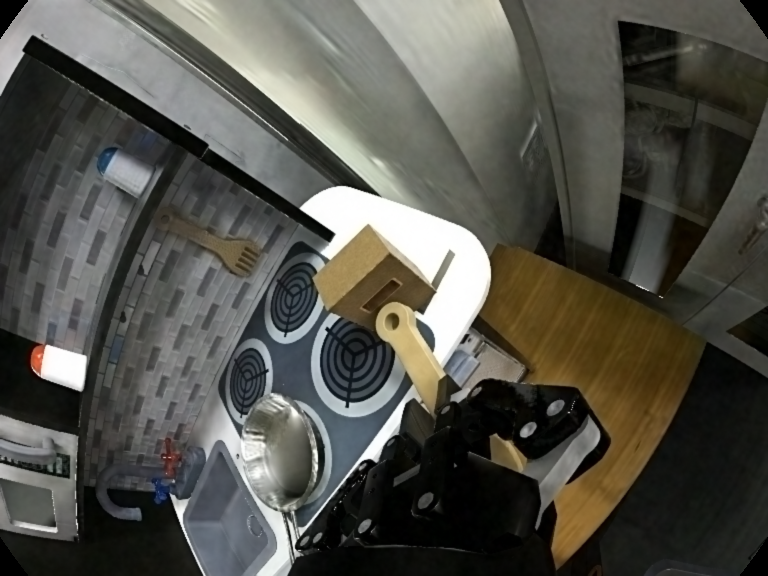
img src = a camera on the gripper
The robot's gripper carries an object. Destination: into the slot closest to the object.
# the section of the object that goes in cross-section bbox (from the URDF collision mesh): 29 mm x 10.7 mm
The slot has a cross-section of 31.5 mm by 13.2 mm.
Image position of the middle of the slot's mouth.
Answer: (381, 296)
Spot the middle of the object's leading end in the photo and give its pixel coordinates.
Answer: (386, 308)
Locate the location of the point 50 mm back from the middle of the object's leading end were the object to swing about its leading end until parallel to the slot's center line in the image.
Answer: (420, 362)
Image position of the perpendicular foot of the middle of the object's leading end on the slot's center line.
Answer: (387, 305)
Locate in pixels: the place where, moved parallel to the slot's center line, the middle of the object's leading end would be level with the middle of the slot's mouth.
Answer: (380, 299)
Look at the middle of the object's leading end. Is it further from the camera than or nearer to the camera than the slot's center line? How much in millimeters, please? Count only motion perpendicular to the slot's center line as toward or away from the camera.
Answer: Further, 3.5 mm
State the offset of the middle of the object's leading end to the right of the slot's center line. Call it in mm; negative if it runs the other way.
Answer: -1.7
